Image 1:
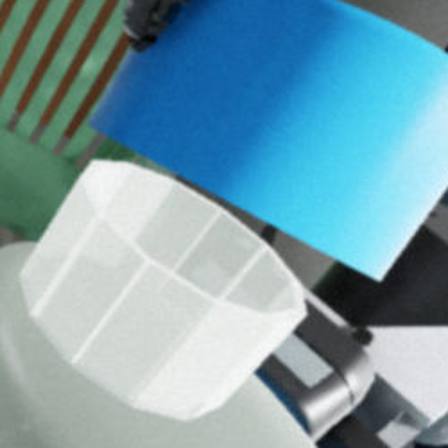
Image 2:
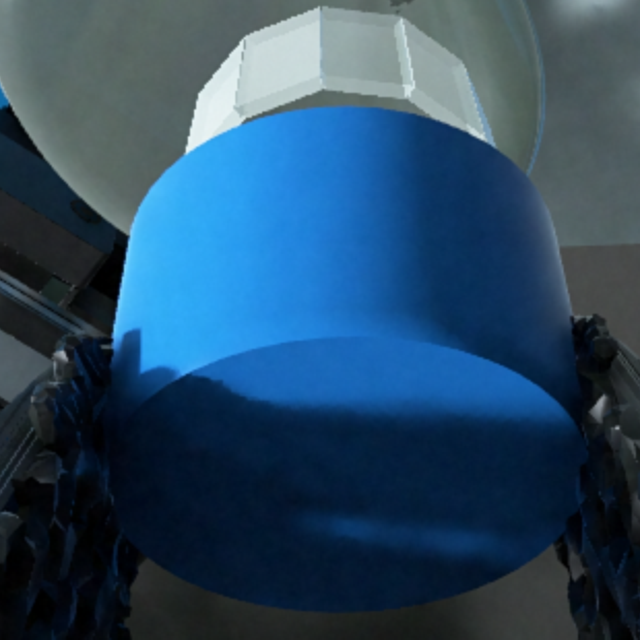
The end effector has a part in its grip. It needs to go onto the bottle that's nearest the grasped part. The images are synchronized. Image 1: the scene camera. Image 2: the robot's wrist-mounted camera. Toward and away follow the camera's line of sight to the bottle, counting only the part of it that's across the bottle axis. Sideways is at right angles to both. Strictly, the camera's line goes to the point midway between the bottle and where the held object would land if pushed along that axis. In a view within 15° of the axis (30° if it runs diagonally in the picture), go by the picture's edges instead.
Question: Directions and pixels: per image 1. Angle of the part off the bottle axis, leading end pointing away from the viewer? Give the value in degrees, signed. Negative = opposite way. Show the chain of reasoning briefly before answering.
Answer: If it were straight, the part would be seen about 74° from end-on
It's seen about 90° from end-on
Its tail end leans 90 - 74 = 16° away from the viewer, so its leading end points toward the viewer
Final answer: -16

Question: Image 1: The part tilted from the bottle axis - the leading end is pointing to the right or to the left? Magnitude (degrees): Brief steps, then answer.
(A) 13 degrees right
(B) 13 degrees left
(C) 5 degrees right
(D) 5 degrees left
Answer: Leading end at x=220, y=195
20 mm back along its center line: x=310, y=53
If it were straight, that would be at x=325, y=56
The difference has a component of 14.6 px to the left
At about 9.23 px/mm, that's 14.6 / 9.23 = 1.6 mm
Its tail end leans asin(1.6 / 20) = 5° that way, so its leading end points to the right
Final answer: C
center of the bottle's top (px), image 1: x=190, y=230
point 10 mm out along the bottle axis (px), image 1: x=236, y=170
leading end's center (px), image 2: x=343, y=266
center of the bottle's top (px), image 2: x=343, y=233
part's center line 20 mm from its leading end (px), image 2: x=347, y=472
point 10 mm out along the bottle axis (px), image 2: x=346, y=294
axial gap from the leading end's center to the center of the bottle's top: 6.2 mm
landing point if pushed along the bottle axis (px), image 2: x=341, y=230
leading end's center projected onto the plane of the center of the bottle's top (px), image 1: x=192, y=232
